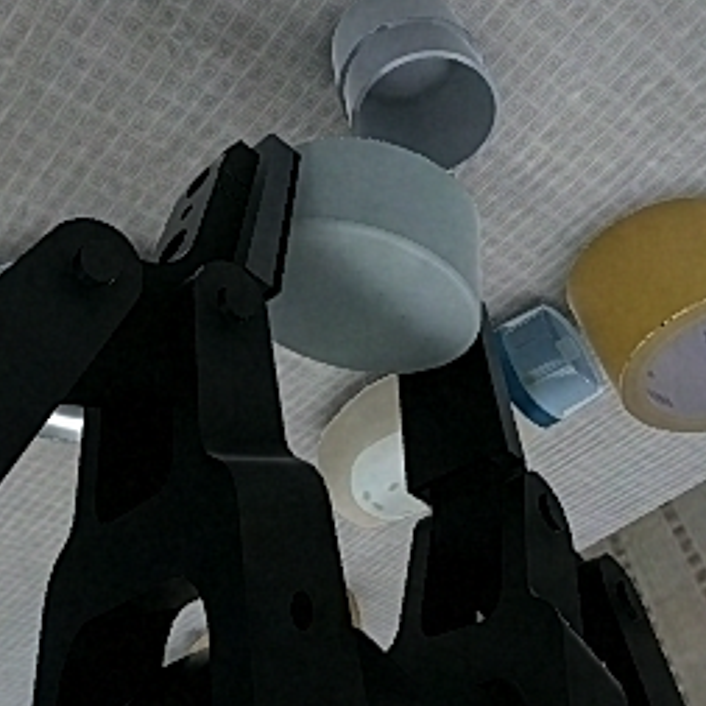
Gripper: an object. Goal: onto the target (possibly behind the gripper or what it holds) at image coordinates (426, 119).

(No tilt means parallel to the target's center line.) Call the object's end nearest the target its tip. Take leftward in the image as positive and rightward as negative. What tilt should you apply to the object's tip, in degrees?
18°
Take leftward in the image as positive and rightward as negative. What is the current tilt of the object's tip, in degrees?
-18°
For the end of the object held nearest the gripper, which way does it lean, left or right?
left
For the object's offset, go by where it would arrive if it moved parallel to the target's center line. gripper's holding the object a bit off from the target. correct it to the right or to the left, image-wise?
to the right
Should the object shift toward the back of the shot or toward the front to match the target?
Toward the back
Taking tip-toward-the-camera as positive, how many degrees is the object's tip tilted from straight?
5 degrees
